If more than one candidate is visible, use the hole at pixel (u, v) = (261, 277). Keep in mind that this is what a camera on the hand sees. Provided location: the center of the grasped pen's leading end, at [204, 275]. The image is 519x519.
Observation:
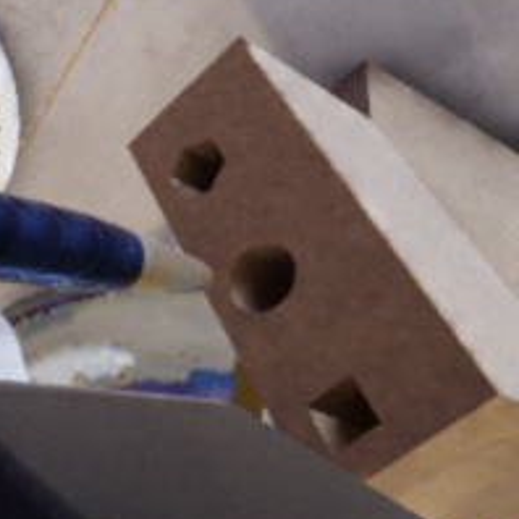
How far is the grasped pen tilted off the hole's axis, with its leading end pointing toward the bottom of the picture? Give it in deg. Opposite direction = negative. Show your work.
Leading end at [204, 275]
30 mm back along its center line: [34, 243]
If it were straight, that would be at [46, 202]
The difference has a component of 42.4 px toward the bottom of the picture
At about 8.14 px/mm, that's 42.4 / 8.14 = 5.2 mm
Its rear end leans asin(5.2 / 30) = 10° that way, so its leading end points toward the top of the picture
So: -10
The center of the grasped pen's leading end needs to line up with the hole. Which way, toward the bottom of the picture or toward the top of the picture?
Up
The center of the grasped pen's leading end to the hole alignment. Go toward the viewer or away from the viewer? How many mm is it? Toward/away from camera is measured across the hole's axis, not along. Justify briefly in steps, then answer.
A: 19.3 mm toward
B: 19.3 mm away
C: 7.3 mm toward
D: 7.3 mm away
Leading end at [204, 275], hole at [261, 277]
Gap along the axis ≈ 33.1 mm
Pushed straight in, it lands at [346, 340]
Its miss has a component of 104.5 px toward the viewer
Scale that way ≈ 5.42 px/mm
Offset = 104.5 / 5.42 = 19.3 mm
So: B
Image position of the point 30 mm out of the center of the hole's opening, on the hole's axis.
[139, 219]
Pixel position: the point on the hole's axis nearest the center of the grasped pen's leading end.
[125, 212]
